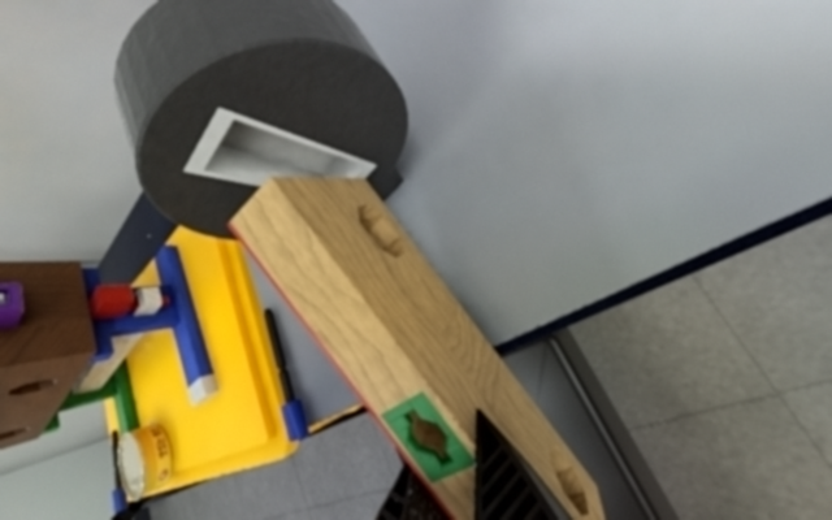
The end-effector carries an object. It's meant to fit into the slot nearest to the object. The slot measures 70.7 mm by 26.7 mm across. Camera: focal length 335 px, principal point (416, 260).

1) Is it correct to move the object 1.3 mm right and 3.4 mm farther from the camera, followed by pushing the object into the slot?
Not yet. Tilt the object's rear end 11° left and 16° closer to the camera, pivoting on its leading end. Twist it 6° counterclockwise, as seen from its rear end. Then make that move, and push it straight in.

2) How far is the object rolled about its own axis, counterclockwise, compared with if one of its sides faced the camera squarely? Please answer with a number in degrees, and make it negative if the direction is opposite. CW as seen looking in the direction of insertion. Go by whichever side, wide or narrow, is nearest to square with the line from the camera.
29
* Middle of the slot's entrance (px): (297, 167)
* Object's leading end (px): (308, 196)
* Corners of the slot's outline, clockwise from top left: (233, 118), (366, 165), (337, 198), (202, 170)
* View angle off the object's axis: 71°
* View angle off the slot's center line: 50°
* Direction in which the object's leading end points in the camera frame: [-0.60, -0.80, -0.01]
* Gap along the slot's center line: 19.1 mm
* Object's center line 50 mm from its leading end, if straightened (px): (357, 295)
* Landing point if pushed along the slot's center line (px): (292, 164)
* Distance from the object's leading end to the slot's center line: 3.6 mm
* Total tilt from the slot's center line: 19°
